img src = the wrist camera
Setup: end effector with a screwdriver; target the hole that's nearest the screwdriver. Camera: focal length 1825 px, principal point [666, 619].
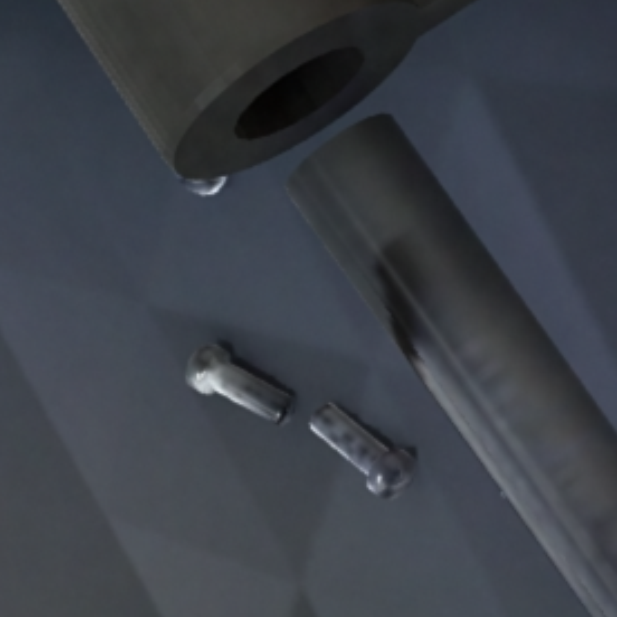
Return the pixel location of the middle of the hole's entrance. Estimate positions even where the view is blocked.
[300, 94]
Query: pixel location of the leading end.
[338, 153]
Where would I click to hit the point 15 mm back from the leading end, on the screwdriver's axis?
[499, 377]
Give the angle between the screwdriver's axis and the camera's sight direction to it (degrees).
75 degrees
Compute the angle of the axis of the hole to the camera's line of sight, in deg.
73 degrees
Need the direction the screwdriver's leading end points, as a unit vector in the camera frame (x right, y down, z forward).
[-0.58, -0.81, -0.05]
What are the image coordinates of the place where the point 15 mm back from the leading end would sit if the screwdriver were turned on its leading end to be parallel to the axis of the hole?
[490, 382]
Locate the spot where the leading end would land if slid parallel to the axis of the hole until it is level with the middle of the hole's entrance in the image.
[314, 116]
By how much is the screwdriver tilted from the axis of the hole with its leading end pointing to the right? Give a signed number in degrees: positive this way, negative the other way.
-2
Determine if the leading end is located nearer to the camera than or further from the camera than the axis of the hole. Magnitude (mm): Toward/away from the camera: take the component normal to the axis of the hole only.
Further, 4.7 mm
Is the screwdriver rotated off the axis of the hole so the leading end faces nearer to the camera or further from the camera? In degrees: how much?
0 degrees
